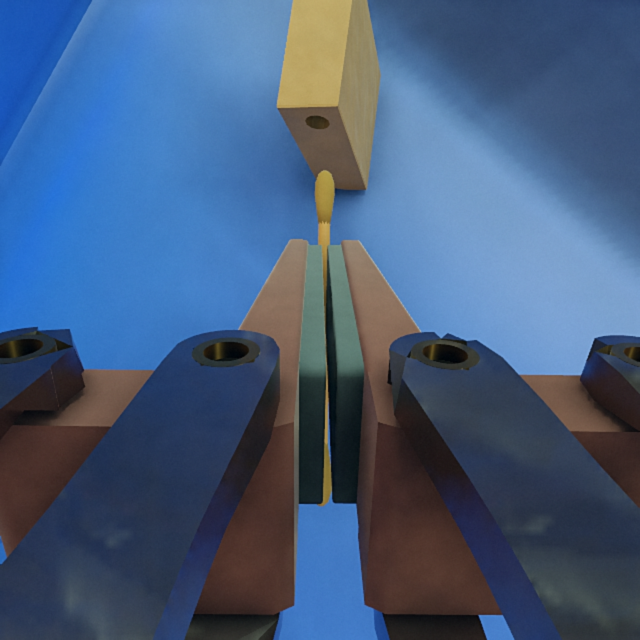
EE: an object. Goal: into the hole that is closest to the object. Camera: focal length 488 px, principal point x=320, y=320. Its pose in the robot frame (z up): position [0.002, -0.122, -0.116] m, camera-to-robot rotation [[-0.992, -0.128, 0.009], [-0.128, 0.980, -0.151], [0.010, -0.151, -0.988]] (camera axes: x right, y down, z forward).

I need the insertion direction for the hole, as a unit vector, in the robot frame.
[0.00, -1.00, 0.00]
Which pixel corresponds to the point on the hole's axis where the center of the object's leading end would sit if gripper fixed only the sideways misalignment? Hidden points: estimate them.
x=310, y=172
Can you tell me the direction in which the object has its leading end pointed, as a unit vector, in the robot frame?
[0.12, -0.99, 0.00]
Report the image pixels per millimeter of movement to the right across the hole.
4.0
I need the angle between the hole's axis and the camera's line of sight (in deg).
59.5
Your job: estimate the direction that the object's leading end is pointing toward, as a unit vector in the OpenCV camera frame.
[0.01, -0.99, 0.15]
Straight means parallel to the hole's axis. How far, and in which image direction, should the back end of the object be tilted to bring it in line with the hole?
6.7° to the left
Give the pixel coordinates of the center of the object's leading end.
x=324, y=171
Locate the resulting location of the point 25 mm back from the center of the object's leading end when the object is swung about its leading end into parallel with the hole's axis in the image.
x=311, y=270
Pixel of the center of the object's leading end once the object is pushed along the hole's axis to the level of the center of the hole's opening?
x=331, y=120
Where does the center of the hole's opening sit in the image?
x=317, y=122
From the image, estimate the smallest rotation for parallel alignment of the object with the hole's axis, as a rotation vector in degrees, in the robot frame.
[0, 0, -7]
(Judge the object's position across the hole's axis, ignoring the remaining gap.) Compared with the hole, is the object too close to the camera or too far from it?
Too close
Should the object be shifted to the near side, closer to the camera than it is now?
No
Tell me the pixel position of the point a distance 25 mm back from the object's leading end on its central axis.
x=323, y=271
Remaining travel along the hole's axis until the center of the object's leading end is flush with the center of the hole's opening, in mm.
13 mm
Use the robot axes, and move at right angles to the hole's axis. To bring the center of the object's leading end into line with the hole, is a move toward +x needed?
yes
